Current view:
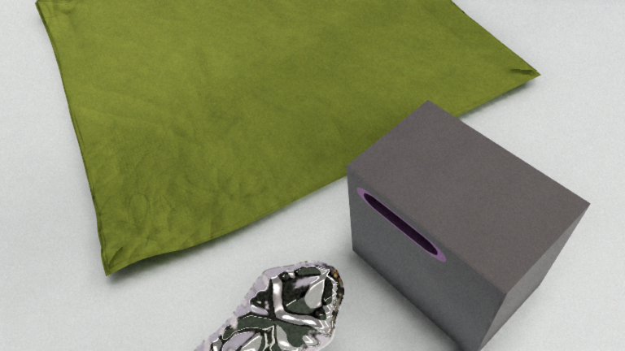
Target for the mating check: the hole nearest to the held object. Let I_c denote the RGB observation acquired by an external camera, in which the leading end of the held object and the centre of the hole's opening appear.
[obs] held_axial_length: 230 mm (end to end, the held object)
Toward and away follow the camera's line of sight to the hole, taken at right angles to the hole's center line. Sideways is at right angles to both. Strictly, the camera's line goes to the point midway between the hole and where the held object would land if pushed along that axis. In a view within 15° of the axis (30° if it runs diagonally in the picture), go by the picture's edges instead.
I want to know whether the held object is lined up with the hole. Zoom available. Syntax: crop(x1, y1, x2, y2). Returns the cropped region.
crop(140, 21, 470, 351)
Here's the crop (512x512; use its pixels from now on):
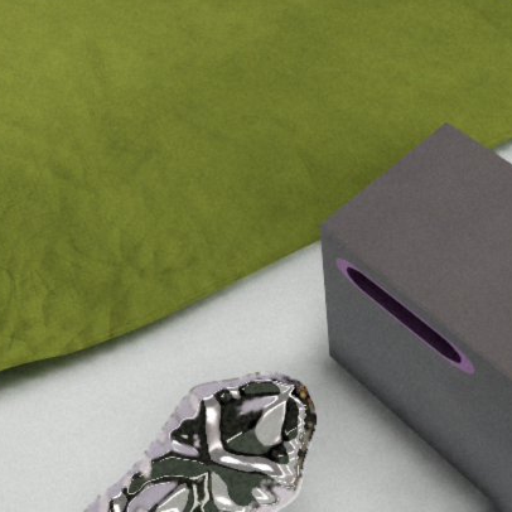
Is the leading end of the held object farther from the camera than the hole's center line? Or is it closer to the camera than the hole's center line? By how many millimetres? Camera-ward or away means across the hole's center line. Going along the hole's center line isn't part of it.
Farther, 0.4 mm
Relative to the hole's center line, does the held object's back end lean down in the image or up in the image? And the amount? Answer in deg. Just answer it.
Down, 1°
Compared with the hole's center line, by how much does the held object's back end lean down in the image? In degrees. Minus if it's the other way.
1
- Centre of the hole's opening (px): (401, 313)
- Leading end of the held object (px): (302, 384)
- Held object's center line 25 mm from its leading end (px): (190, 488)
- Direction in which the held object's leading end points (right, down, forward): [0.73, -0.61, 0.31]
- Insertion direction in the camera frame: [0.74, -0.59, 0.33]
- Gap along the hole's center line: 22.2 mm
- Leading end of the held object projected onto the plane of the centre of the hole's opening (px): (392, 304)
